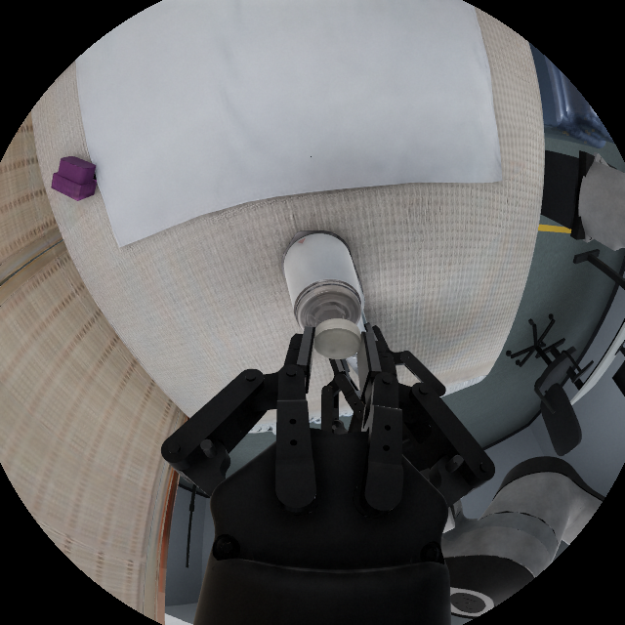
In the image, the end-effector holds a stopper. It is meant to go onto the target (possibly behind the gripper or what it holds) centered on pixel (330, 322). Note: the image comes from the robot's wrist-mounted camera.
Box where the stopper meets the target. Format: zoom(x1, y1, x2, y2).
zoom(270, 260, 400, 390)
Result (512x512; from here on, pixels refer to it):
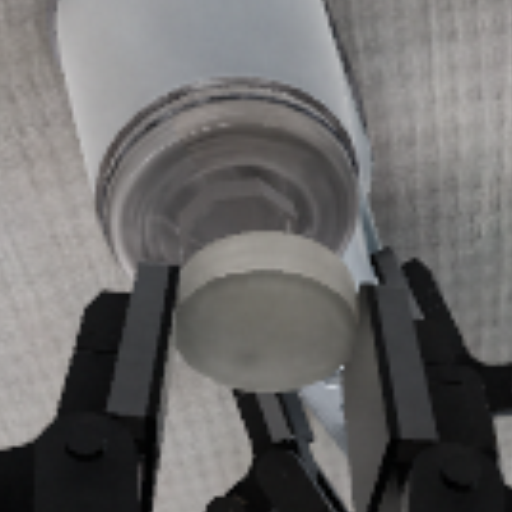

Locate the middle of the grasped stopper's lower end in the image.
(265, 298)

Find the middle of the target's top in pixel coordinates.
(239, 245)

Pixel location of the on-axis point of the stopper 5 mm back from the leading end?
(265, 321)

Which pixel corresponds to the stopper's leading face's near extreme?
(250, 232)

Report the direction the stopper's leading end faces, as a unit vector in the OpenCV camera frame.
[0.09, -0.66, 0.75]

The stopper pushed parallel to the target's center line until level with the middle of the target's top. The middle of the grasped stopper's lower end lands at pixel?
(242, 198)

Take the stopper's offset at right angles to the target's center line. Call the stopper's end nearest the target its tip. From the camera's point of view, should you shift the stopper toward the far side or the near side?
The far side

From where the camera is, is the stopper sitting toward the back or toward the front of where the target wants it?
front

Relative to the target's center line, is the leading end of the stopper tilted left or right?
right

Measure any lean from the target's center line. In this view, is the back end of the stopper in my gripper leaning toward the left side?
Yes
